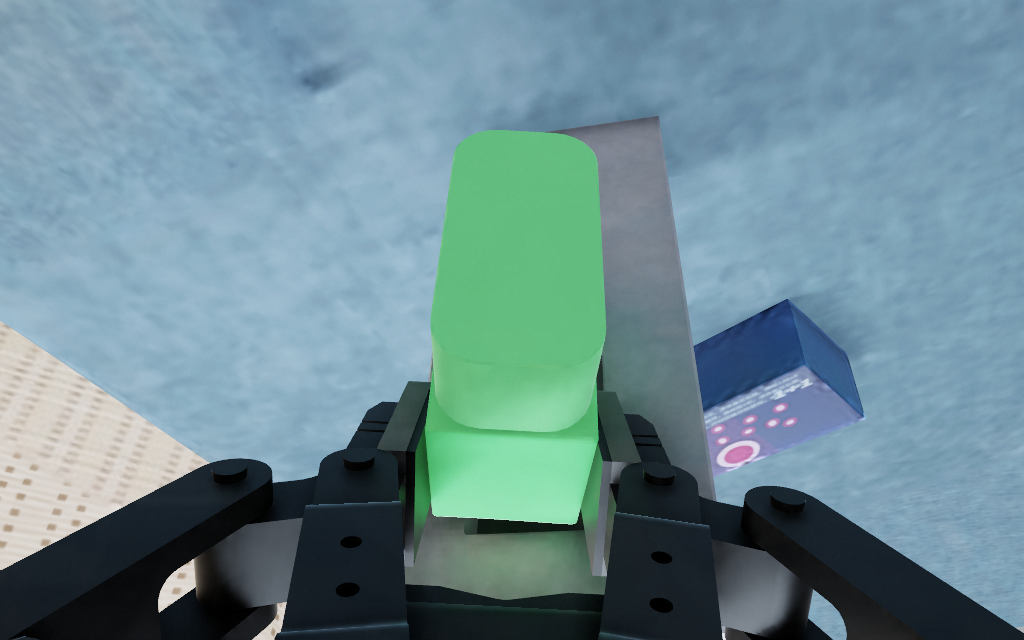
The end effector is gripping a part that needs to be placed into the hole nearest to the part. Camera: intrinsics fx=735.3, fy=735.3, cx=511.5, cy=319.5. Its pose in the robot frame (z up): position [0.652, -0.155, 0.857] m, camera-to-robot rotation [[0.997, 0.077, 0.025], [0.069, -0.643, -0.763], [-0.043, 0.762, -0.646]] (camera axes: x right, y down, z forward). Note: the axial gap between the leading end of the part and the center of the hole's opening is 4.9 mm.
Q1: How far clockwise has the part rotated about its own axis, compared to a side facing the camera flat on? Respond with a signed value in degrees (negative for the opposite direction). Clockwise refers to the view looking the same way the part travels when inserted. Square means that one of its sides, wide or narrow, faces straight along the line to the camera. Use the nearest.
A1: -2
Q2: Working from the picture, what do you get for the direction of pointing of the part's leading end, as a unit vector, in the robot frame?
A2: [0.02, -1.00, -0.02]
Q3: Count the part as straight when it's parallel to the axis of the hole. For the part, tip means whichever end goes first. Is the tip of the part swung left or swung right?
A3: It's swung left.
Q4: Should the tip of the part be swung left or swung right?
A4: It should be swung right.
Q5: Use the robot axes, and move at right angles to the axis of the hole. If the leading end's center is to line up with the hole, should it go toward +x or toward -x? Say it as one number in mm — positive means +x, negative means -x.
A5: 5.7
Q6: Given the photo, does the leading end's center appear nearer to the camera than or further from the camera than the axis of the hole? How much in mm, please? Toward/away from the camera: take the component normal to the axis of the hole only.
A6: Further, 1.8 mm
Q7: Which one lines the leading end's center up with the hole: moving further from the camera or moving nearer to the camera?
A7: Nearer
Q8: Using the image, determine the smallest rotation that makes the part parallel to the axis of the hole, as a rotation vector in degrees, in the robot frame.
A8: [-1, 0, 14]
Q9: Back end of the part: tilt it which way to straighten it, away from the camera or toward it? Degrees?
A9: Away from the camera, 5°
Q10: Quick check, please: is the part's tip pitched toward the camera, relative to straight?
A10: No
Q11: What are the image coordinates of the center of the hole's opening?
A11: (538, 408)
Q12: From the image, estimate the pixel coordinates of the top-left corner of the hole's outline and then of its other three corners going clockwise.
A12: (482, 315), (599, 304), (610, 528), (463, 535)
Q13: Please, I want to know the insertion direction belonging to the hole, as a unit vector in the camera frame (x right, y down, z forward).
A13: [0.20, 0.64, 0.74]
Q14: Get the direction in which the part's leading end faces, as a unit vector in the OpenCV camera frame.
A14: [-0.05, 0.63, 0.77]
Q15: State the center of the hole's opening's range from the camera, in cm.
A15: 18.1 cm
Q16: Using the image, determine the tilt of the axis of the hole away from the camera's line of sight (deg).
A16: 35 degrees
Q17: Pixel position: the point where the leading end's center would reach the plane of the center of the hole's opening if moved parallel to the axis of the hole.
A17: (514, 409)
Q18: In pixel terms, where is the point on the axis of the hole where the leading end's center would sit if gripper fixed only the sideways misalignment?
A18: (535, 397)
